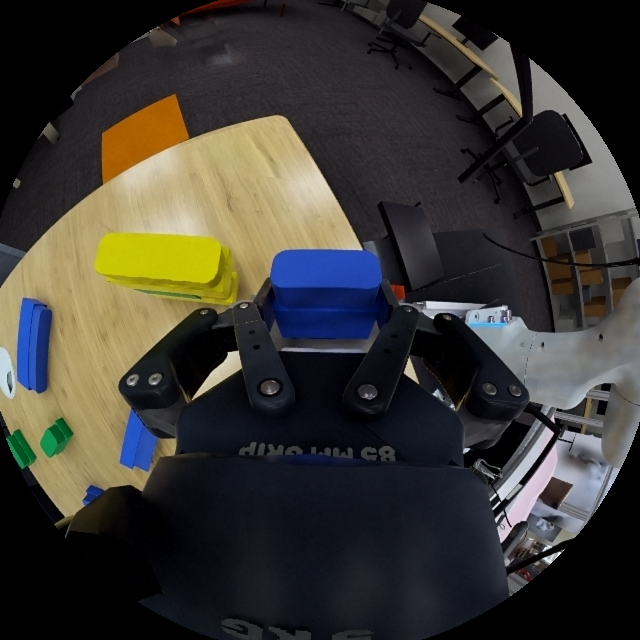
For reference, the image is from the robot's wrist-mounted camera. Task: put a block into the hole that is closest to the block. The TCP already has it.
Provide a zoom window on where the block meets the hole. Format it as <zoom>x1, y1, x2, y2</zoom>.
<zoom>230, 220, 410, 400</zoom>
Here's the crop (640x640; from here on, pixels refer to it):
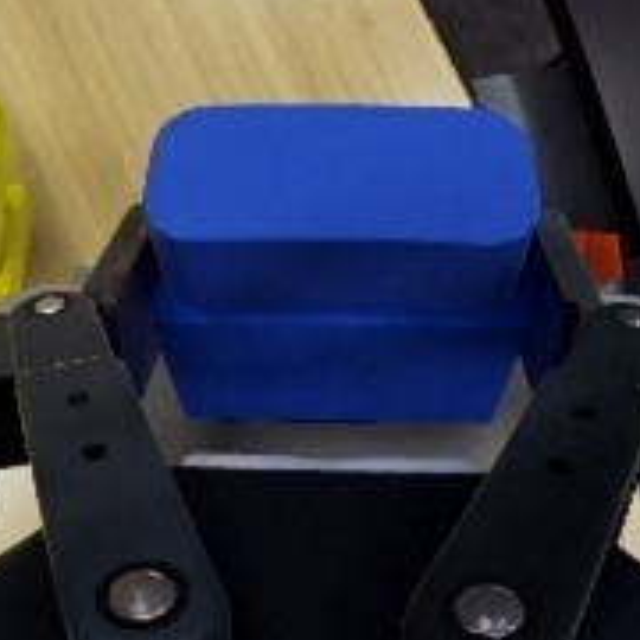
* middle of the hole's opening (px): [339, 354]
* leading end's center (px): [339, 353]
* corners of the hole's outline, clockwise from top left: [197, 290], [480, 294], [494, 424], [181, 420]
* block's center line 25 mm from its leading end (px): [340, 287]
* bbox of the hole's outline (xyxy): [181, 290, 494, 424]
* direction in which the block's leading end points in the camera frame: [0.02, 0.48, 0.88]
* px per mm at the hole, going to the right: 4.6
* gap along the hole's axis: 6 mm
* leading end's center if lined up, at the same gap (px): [339, 338]
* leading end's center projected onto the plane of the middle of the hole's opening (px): [339, 368]

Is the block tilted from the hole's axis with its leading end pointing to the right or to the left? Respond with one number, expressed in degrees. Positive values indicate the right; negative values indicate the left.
+1

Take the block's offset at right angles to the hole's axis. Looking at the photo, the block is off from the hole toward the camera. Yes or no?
Yes

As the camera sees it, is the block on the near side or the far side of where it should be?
the near side

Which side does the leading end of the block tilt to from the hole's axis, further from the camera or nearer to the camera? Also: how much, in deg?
3° further

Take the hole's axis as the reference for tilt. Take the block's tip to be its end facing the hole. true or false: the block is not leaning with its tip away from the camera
false

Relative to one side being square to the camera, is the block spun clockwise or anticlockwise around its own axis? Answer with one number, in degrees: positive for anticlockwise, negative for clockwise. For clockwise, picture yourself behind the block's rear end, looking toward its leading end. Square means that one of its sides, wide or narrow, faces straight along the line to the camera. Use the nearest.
0

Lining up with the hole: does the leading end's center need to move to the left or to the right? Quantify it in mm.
0 mm
